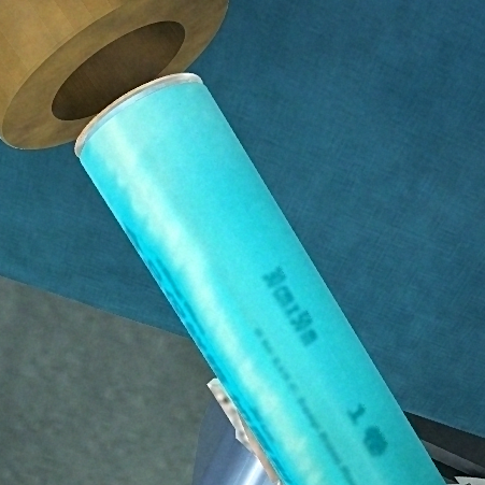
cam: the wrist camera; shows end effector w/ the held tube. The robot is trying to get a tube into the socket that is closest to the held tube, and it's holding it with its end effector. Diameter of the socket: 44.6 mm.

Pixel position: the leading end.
(137, 114)
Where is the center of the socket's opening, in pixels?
(120, 73)
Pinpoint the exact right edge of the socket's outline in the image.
(184, 30)
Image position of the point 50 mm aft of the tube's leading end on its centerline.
(230, 264)
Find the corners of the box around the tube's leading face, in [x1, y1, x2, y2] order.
[71, 68, 199, 155]
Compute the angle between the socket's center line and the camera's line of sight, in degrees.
72 degrees
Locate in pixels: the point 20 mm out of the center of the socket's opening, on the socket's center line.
(161, 134)
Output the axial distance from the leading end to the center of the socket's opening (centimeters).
1.22 cm
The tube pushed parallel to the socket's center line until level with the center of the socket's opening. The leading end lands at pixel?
(111, 76)
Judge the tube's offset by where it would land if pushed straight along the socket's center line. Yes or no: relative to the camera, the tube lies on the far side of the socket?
No
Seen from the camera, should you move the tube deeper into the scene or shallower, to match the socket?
Deeper
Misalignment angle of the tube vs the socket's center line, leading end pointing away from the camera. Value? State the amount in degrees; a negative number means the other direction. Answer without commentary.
+4
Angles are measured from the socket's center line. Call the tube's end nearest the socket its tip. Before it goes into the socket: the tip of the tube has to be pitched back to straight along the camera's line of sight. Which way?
Toward the lens
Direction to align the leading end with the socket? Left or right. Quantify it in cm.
right, 0.24 cm
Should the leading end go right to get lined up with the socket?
yes
